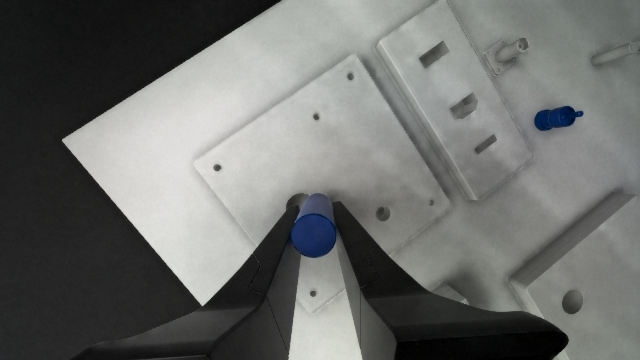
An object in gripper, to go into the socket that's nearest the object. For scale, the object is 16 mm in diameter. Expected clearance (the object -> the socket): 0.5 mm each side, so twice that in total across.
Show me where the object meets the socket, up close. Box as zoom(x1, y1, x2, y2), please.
zoom(250, 150, 360, 260)
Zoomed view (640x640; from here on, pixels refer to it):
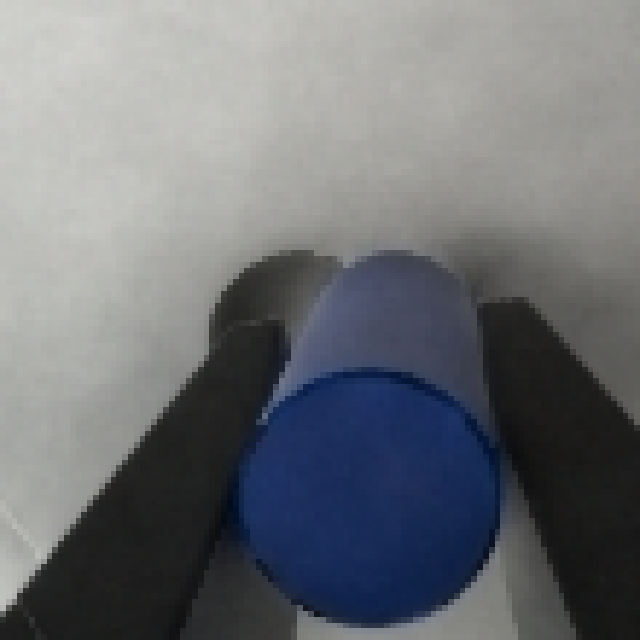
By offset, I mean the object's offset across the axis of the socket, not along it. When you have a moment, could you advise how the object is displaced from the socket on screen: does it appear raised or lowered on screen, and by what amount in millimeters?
Raised, 1.2 mm
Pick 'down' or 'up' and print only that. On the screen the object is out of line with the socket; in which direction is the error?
up
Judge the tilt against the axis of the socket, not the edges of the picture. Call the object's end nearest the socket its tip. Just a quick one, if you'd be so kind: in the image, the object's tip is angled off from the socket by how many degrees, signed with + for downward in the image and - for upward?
-2°
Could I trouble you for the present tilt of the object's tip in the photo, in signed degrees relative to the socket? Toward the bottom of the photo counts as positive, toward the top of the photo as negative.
-2°
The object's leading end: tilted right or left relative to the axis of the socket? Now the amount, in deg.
Right, 9 degrees
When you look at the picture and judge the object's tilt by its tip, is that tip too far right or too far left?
The tip is too far right.
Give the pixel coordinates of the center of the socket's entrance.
[298, 339]
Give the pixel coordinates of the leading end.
[395, 333]
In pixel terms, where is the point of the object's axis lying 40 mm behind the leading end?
[376, 457]
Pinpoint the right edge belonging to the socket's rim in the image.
[385, 337]
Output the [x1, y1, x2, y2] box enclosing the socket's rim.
[210, 252, 384, 424]
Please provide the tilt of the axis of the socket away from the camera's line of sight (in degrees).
10 degrees
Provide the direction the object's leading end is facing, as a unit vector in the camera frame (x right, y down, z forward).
[0.02, -0.09, 1.00]
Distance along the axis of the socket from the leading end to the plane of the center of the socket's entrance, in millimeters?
Unclear from nearly end-on: probably 0 to 10 mm. A side view would settle it.
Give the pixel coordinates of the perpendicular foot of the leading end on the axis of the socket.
[301, 348]
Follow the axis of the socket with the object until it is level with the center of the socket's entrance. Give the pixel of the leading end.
[389, 325]
